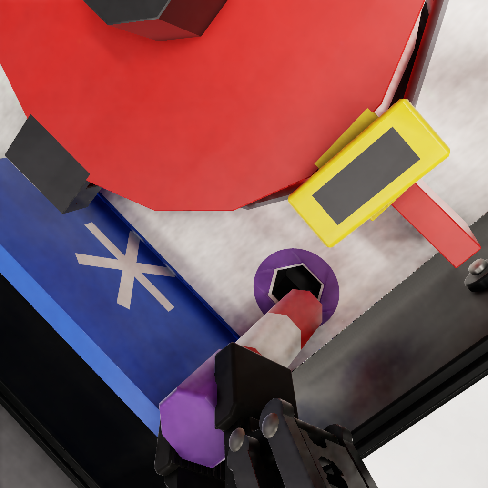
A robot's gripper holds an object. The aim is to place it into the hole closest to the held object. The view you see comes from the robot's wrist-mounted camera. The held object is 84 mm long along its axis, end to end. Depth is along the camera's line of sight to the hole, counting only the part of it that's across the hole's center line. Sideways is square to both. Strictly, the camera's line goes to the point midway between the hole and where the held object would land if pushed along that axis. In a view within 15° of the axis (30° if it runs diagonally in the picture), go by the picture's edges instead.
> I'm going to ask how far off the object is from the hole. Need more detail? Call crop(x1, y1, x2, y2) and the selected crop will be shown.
crop(250, 230, 390, 370)
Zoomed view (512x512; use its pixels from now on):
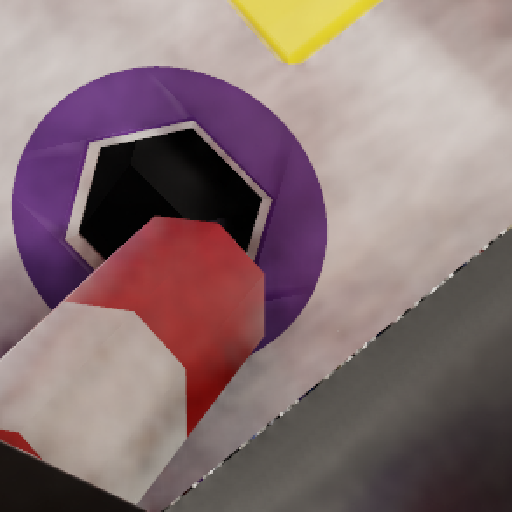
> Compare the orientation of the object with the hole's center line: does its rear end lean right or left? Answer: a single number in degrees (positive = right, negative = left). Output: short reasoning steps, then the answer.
Leading end at [216, 262]
30 mm back along its center line: [109, 380]
If it were straight, that would be at [156, 382]
The difference has a component of 41.4 px left
At about 11.64 px/mm, that's 41.4 / 11.64 = 3.6 mm
Its rear end leans asin(3.6 / 30) = 7° that way, so its leading end points right
Answer: -7
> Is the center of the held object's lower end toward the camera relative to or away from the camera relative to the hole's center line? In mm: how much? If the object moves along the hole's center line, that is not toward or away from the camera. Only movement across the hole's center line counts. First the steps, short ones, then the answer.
Leading end at [216, 262], hole at [165, 222]
Gap along the axis ≈ 1.2 mm
Pushed straight in, it lands at [218, 258]
Its miss has a component of 5.9 px away from the camera
Scale that way ≈ 8.98 px/mm
Offset = 5.9 / 8.98 = 0.7 mm
Answer: away, 0.7 mm
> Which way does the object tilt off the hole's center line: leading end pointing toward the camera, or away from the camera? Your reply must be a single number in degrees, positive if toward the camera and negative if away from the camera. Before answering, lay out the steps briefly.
If it were straight, the object would be seen about 23° from end-on
It's seen about 28° from end-on
Its rear end leans 28 - 23 = 5° away from the camera, so its leading end points toward the camera
Answer: 5
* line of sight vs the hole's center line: 22°
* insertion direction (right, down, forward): [0.30, -0.24, 0.93]
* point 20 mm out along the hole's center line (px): [122, 292]
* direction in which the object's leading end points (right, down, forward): [0.43, -0.24, 0.87]
